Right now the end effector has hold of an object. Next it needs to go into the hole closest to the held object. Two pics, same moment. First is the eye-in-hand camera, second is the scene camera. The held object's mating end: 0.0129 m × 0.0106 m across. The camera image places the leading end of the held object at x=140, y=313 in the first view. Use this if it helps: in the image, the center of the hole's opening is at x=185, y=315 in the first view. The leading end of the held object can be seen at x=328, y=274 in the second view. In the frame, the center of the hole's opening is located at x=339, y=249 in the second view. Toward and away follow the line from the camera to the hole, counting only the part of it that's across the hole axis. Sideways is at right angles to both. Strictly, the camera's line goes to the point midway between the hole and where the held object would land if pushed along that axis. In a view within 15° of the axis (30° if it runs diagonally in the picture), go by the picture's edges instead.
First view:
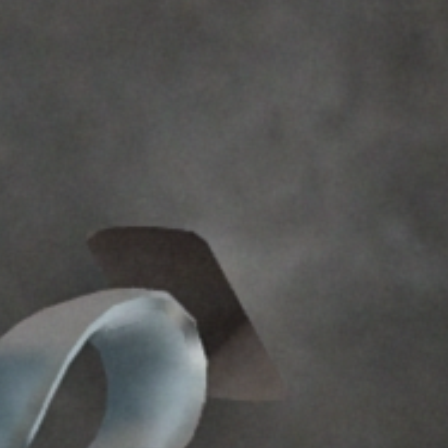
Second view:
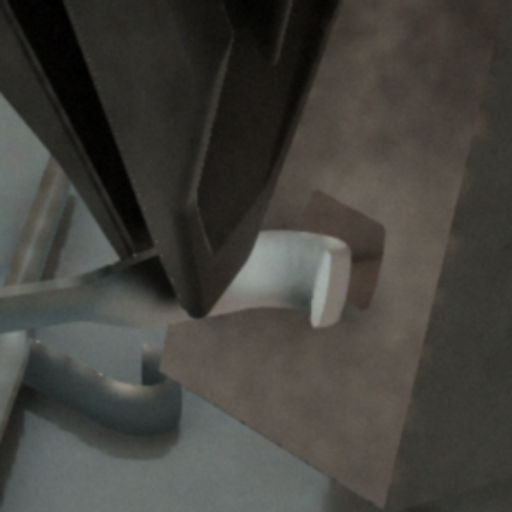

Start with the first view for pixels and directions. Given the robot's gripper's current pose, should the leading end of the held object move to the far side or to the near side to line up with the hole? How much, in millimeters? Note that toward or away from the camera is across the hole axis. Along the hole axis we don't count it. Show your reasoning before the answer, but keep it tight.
The first view: leading end at x=140, y=313, hole at x=185, y=315
The second view: leading end at x=328, y=274, hole at x=339, y=249
Let g be the gap along the axis, d the offset away from the first view's camera, and s the offset downward in the first view
s ≈ -2.3 mm
In the first view it looks 2.1 mm out along the axis: 0.86 g + 0.5 d + 0.01 s = 2.1
In the second view it looks 3.0 mm across the axis (down is positive): 1.0 d + 0.05 s = 3.0
Solving: g = 0.7 mm, d = 3.1 mm
Answer: near side, 3.1 mm
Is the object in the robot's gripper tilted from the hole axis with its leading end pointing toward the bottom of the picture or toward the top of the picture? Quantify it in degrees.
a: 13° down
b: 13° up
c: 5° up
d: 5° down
b
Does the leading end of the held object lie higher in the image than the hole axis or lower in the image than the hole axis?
higher
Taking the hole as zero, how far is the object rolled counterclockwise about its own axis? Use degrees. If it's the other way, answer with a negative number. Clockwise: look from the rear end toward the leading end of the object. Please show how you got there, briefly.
Across its leading end, its midline runs from x=105, y=278 to x=174, y=346
Matched to the hole, that would run from x=110, y=277 to x=169, y=347
So it's rolled about 8° counterclockwise
Answer: +8
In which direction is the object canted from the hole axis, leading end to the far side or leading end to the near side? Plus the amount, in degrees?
far side, 2°
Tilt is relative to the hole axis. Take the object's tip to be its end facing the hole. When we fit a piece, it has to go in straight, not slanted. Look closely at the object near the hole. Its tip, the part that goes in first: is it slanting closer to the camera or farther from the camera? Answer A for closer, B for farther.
B
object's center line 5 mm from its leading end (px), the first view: x=108, y=367
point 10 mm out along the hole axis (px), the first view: x=92, y=408
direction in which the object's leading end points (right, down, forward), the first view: [0.46, -0.78, 0.41]
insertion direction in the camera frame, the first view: [0.66, -0.65, 0.39]
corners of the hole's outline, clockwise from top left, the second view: x=310, y=185, x=389, y=228, x=369, y=315, x=291, y=270
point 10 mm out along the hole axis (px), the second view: x=288, y=260
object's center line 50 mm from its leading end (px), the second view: x=118, y=307
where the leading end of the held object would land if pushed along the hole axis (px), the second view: x=331, y=273
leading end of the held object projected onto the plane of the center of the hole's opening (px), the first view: x=146, y=307
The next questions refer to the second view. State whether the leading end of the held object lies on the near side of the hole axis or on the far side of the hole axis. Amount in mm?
far side, 2.5 mm
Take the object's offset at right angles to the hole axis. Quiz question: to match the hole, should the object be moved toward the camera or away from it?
Toward it
